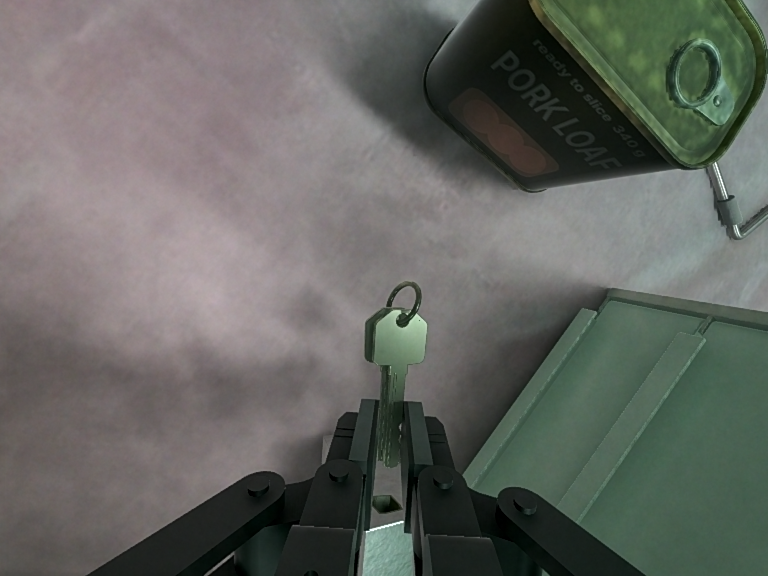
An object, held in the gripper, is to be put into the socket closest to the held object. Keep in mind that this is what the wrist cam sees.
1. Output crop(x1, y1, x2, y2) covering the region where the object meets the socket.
crop(270, 366, 480, 576)
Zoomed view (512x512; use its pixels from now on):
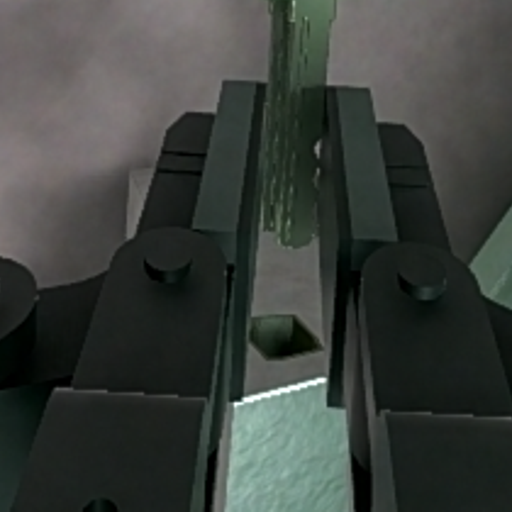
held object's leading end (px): (284, 239)
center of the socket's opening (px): (279, 335)
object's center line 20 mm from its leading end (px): (292, 117)
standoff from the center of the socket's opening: 20 mm
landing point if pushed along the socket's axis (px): (274, 356)

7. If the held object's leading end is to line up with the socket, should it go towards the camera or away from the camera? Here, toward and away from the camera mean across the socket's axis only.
away

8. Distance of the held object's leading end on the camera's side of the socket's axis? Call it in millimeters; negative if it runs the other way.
5

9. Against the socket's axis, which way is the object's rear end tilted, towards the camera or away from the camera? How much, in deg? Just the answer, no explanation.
0.1° away

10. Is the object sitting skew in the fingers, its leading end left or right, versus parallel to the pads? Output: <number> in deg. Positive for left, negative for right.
0.7
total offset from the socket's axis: 5 mm
